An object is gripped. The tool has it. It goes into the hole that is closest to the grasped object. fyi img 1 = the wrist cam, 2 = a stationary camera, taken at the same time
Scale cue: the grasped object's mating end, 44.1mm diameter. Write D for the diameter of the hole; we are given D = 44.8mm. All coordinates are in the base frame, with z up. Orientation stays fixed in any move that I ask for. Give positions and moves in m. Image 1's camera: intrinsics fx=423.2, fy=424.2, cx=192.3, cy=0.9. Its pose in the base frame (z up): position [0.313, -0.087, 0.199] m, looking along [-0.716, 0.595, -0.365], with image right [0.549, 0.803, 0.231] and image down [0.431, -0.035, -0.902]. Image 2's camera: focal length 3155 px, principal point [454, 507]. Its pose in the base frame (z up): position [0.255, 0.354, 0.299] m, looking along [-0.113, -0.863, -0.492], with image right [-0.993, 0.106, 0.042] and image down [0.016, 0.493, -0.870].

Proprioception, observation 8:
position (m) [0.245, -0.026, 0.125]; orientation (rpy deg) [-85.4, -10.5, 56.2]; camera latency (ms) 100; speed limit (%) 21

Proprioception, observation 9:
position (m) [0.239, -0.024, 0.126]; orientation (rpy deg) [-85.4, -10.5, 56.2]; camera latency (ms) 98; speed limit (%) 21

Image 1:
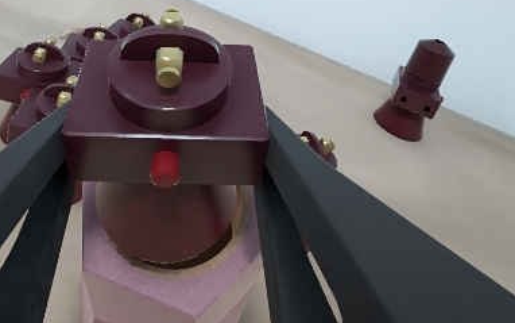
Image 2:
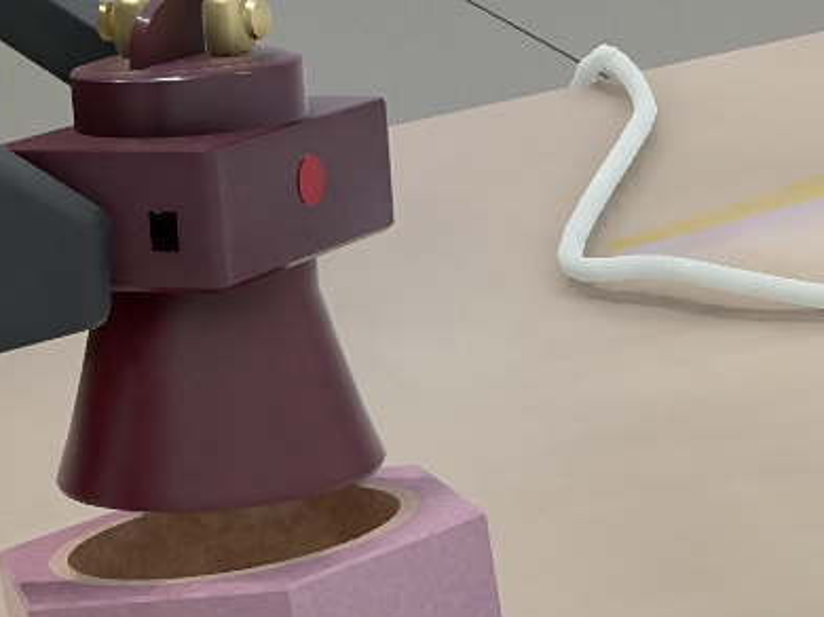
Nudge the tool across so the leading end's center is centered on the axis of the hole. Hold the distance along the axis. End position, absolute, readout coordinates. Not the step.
[0.239, -0.020, 0.127]

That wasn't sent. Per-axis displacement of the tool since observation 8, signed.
[-0.006, 0.002, 0.001]
